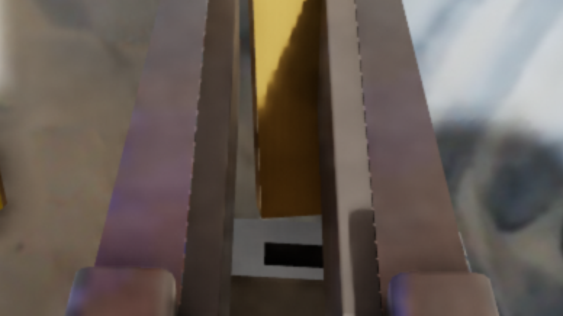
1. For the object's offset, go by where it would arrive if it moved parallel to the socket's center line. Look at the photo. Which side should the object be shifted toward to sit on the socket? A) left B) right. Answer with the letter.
B
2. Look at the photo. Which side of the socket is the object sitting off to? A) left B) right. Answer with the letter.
A
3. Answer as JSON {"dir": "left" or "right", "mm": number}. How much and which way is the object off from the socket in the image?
{"dir": "left", "mm": 2.3}
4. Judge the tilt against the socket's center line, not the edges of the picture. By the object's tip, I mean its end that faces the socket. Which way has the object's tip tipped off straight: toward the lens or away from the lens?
Toward the lens, by 2°.
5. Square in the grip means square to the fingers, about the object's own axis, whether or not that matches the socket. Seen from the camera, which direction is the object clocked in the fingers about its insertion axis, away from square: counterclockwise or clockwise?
counterclockwise
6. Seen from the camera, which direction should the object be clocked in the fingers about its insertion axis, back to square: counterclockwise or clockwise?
clockwise
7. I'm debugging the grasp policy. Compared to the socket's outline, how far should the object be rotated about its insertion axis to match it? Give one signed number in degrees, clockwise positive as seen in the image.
12°
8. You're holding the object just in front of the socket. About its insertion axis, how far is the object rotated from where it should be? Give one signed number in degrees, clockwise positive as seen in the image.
-12°
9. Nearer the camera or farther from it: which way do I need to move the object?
Farther from it.
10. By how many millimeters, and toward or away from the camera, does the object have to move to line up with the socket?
3.3 mm away from the camera.
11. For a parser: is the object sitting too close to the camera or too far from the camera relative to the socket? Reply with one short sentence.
It is too close to the camera.
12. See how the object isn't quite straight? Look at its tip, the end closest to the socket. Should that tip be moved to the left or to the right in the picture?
Left
